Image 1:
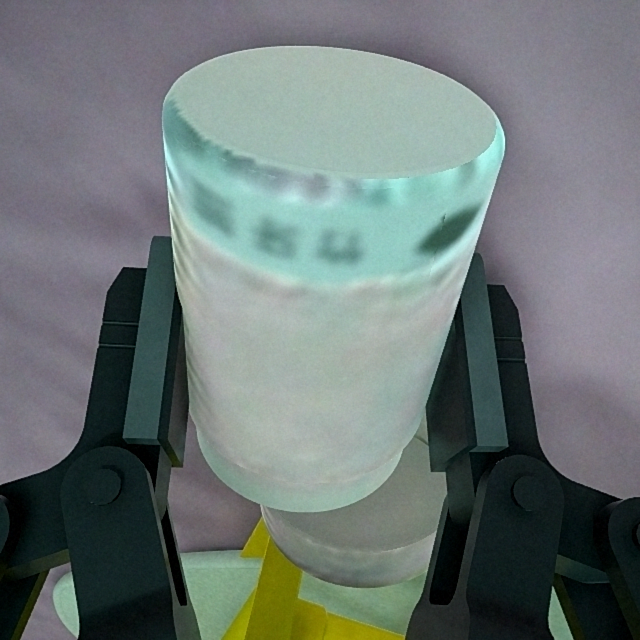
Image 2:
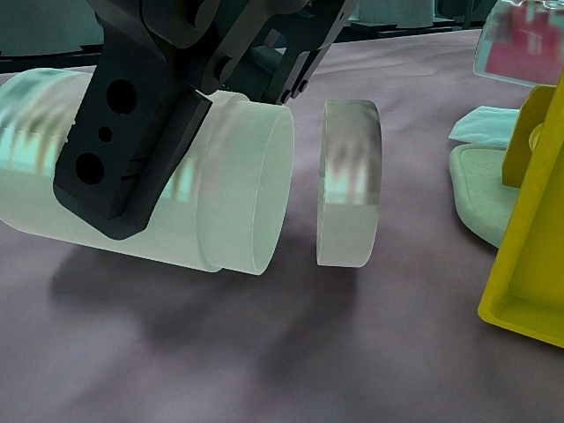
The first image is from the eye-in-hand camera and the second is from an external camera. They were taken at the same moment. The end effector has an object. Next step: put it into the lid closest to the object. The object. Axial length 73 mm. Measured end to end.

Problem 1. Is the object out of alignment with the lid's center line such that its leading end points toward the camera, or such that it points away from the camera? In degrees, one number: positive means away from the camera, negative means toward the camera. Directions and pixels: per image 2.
-6
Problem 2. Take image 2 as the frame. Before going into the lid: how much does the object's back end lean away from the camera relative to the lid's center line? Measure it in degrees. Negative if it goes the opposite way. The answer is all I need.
6
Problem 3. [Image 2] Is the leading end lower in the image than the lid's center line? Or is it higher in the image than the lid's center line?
Lower
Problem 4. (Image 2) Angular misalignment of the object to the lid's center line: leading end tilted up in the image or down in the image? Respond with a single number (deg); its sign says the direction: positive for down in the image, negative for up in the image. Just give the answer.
7
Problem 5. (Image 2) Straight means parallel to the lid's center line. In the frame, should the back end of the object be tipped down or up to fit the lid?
down
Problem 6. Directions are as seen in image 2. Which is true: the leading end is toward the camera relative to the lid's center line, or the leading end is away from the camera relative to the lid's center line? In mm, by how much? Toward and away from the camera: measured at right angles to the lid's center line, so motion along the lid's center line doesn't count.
Toward, 12.9 mm
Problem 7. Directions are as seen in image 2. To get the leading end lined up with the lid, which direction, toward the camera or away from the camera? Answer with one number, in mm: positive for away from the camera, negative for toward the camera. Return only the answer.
12.9
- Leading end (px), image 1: [301, 419]
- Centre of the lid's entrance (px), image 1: [361, 458]
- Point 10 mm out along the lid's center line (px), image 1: [361, 428]
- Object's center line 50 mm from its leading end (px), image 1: [322, 232]
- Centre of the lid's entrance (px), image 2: [321, 183]
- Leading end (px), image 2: [275, 192]
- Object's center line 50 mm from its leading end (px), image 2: [113, 164]
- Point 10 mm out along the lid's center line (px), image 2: [288, 182]
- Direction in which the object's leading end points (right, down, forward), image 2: [0.97, 0.18, -0.16]
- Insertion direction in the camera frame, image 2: [1.00, 0.05, -0.06]
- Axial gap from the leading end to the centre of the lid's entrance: 12.8 mm
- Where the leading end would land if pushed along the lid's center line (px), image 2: [322, 194]
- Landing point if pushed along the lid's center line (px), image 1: [305, 458]
